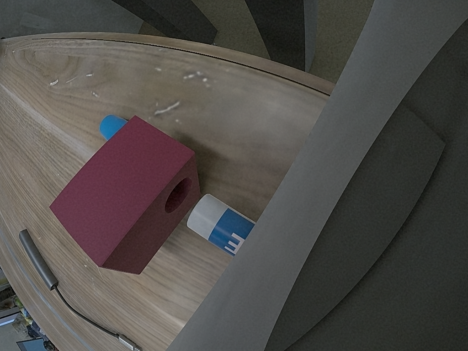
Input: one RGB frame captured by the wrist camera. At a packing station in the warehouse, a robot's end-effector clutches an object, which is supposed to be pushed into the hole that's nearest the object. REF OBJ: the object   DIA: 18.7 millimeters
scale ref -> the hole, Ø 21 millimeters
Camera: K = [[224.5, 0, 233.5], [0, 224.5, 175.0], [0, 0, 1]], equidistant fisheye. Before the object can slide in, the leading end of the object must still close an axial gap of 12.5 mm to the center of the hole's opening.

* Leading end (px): [197, 209]
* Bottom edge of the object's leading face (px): [187, 226]
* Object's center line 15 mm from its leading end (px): [224, 227]
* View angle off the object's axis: 77.3°
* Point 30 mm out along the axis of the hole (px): [229, 230]
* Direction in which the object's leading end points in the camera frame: [-0.85, -0.51, 0.17]
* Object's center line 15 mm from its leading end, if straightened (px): [224, 227]
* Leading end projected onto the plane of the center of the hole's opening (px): [177, 195]
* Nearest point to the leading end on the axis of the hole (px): [199, 209]
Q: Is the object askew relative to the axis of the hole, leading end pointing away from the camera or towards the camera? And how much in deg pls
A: 1.6° towards
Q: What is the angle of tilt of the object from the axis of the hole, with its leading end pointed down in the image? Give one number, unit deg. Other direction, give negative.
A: 1.0
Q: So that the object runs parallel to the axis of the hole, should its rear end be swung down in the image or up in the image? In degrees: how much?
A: 1.0° down
